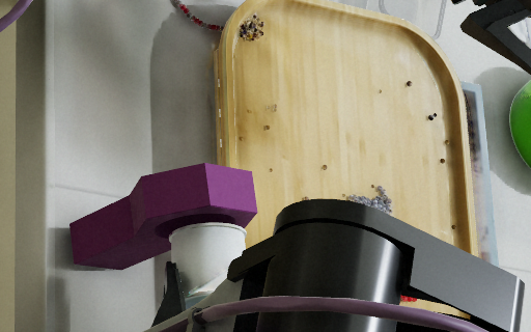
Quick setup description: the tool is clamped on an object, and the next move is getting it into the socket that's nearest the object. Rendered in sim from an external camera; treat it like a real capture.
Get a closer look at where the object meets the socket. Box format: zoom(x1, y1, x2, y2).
zoom(90, 132, 290, 332)
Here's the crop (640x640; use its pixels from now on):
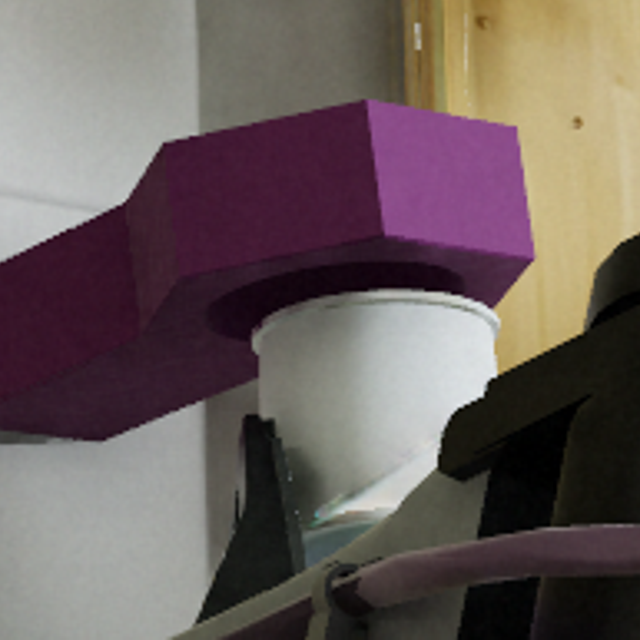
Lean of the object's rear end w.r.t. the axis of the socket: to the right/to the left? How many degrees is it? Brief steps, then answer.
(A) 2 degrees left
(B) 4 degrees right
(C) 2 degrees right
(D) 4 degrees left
Leading end at [375, 328]
30 mm back along its center line: [383, 474]
If it were straight, that would be at [394, 474]
The difference has a component of 10.9 px to the left
At about 5.11 px/mm, that's 10.9 / 5.11 = 2.1 mm
Its rear end leans asin(2.1 / 30) = 4° that way, so its leading end points to the right
Answer: D
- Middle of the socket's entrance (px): [334, 302]
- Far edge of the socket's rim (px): [340, 339]
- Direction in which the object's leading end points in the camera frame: [-0.06, -0.94, 0.33]
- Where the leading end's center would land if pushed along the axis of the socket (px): [373, 312]
